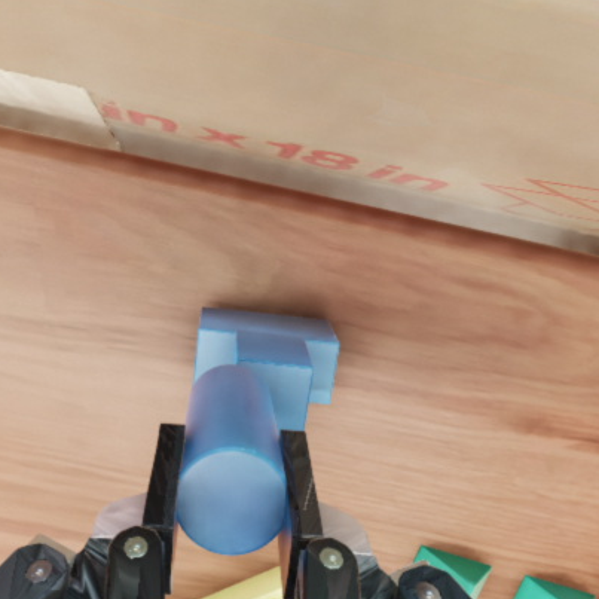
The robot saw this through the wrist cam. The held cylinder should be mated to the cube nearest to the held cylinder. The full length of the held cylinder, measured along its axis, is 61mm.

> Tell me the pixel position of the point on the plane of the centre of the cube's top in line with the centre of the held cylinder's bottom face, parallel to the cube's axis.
[229, 395]
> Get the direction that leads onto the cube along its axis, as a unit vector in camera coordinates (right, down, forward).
[0.01, -0.20, 0.98]
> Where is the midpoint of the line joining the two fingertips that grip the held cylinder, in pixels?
[230, 451]
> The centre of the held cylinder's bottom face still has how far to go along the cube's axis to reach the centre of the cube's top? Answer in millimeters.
5.4 mm
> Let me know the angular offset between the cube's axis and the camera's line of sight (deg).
29
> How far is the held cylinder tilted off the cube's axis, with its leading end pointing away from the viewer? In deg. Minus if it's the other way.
5
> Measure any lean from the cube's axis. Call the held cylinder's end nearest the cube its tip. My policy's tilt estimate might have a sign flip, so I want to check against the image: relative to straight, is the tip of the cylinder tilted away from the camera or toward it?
The tip is tilted away from the camera.
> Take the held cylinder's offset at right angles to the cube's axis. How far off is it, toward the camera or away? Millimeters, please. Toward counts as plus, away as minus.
+2.8 mm
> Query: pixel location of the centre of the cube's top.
[270, 400]
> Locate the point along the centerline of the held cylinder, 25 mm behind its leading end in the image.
[230, 436]
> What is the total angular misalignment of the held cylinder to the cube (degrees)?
5
